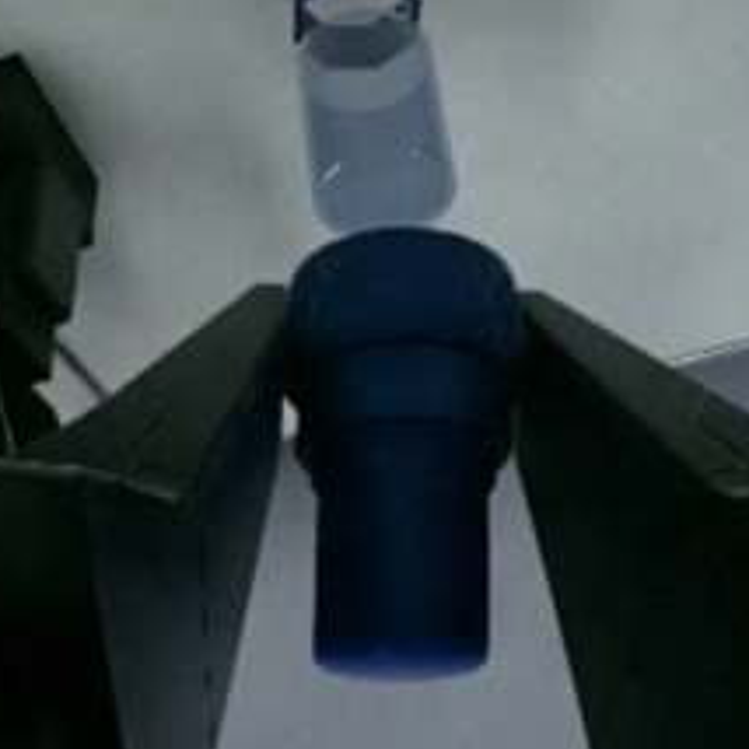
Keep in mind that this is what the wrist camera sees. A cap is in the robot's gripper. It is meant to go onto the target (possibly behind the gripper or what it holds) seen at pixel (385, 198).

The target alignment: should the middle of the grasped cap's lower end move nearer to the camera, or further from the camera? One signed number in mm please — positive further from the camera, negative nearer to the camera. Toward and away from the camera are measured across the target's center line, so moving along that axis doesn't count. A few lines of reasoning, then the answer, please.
Leading end at x=402, y=295, target at x=385, y=198
Gap along the axis ≈ 19.3 mm
Pushed straight on, it lands at x=384, y=177
Its miss has a component of 21.0 px nearer to the camera
Scale that way ≈ 4.73 px/mm
Offset = 21.0 / 4.73 = 4.4 mm
Final answer: 4.4
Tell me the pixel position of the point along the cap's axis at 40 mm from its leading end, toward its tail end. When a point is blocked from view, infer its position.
x=401, y=621
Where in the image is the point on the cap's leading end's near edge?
x=392, y=225
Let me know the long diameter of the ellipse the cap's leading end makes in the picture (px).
228 px
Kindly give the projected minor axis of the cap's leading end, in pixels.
127 px
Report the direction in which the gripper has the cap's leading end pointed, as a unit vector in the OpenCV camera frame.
[0.07, -0.76, 0.65]
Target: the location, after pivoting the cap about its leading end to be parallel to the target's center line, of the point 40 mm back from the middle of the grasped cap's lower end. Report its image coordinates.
x=445, y=618
